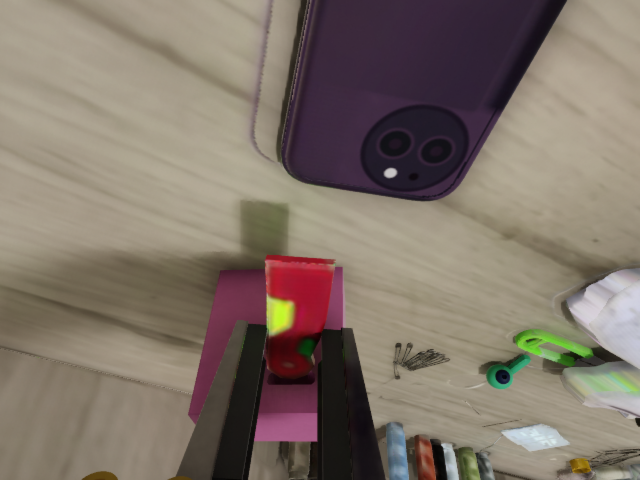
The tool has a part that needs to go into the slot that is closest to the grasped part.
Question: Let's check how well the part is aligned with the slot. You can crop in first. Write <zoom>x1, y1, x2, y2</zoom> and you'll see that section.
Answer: <zoom>160, 220, 360, 420</zoom>
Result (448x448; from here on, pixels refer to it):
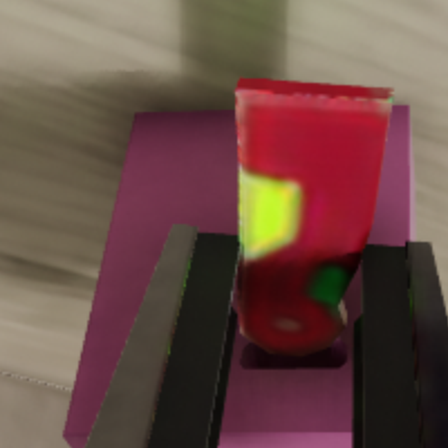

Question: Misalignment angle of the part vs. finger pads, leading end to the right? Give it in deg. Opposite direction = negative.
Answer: 0

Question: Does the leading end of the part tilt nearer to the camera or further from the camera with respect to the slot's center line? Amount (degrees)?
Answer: Nearer, 2°

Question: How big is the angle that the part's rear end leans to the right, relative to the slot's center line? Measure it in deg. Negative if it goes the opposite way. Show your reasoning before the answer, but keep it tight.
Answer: Leading end at [289, 348]
50 mm back along its center line: [304, 182]
If it were straight, that would be at [248, 204]
The difference has a component of 60.7 px to the right
At about 6.24 px/mm, that's 60.7 / 6.24 = 9.7 mm
Its rear end leans asin(9.7 / 50) = 11° that way, so its leading end points to the left
Final answer: +11

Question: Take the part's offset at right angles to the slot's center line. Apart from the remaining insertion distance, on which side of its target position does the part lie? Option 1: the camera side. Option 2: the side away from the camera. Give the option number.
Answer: 1

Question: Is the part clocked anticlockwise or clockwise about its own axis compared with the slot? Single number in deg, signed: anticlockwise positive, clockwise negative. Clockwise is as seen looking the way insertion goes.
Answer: +2

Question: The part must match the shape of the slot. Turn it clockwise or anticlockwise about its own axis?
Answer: Clockwise

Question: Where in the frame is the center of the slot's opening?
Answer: [294, 355]

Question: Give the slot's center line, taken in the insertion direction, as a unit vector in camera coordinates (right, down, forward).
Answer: [0.08, 0.67, 0.74]

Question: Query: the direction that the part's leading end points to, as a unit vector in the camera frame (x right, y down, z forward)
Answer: [-0.09, 0.74, 0.67]

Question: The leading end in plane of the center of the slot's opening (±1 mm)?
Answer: No

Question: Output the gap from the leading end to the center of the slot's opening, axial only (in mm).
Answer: 6.4 mm

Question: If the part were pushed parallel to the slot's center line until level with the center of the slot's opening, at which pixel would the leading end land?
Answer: [293, 362]
